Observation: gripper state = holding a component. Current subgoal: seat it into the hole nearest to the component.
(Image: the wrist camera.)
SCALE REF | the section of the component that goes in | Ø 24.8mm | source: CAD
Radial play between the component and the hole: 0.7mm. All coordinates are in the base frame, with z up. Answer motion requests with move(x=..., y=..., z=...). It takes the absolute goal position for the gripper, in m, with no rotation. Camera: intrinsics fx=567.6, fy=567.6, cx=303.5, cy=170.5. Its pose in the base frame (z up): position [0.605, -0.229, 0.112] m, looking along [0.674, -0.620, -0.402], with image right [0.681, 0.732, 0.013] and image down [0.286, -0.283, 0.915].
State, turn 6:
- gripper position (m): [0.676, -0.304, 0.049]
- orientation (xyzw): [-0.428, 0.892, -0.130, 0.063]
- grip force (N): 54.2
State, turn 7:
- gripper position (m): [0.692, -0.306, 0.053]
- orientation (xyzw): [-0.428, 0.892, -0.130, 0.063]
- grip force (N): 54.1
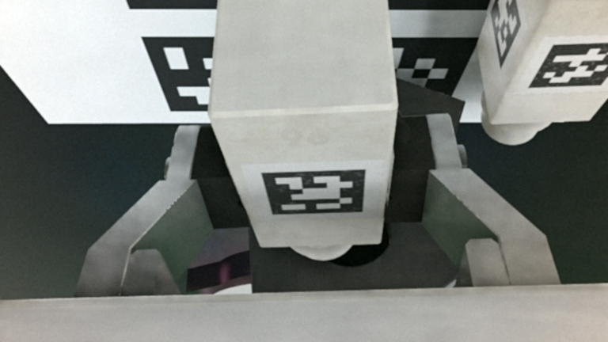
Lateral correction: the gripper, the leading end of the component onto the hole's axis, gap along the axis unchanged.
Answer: move(x=0.697, y=-0.300, z=0.051)
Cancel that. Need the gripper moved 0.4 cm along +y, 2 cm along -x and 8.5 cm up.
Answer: move(x=0.672, y=-0.302, z=0.138)
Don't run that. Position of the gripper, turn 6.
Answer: [0.676, -0.304, 0.049]
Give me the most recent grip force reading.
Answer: 54.1 N
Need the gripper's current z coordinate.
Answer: 0.053 m
